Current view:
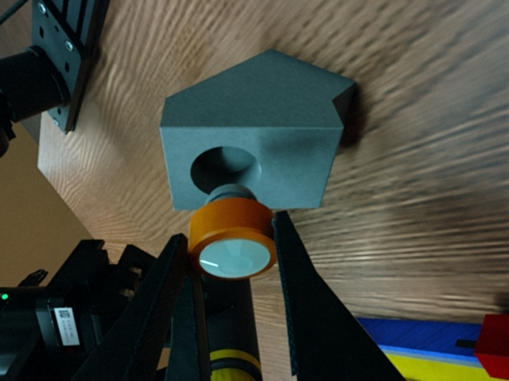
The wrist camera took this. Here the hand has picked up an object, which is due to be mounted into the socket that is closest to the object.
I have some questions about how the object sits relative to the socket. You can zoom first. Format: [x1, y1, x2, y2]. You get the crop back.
[80, 70, 320, 310]
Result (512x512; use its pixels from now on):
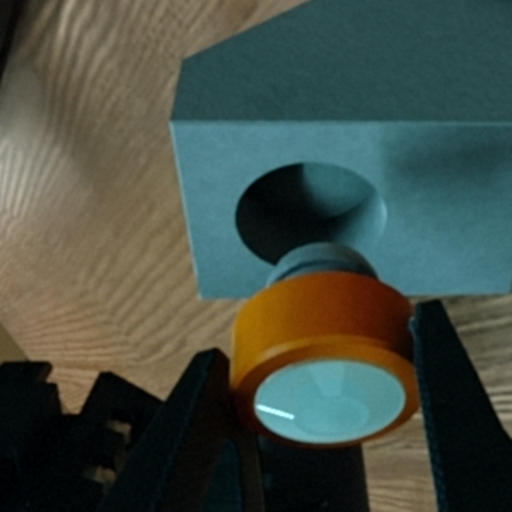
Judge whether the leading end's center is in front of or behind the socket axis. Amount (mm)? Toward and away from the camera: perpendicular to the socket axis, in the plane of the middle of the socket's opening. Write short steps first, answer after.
Leading end at [323, 275], socket at [311, 221]
Gap along the axis ≈ 26.1 mm
Pushed straight in, it lands at [319, 185]
Its miss has a component of 35.5 px toward the viewer
Scale that way ≈ 3.46 px/mm
Offset = 35.5 / 3.46 = 10.3 mm
Answer: in front, 10.3 mm
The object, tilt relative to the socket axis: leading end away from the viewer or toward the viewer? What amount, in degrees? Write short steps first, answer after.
If it were straight, the object would be seen about 47° from end-on
It's seen about 48° from end-on
Its tail end leans 48 - 47 = 1° away from the viewer, so its leading end points toward the viewer
Answer: toward, 1°
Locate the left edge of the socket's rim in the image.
[234, 224]
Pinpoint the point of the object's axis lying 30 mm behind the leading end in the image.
[331, 416]
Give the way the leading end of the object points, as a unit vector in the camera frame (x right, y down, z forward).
[-0.09, -0.72, 0.69]
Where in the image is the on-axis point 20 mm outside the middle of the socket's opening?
[313, 288]
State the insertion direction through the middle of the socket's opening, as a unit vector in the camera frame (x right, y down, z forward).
[-0.08, -0.71, 0.69]
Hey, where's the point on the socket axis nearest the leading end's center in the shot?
[313, 311]
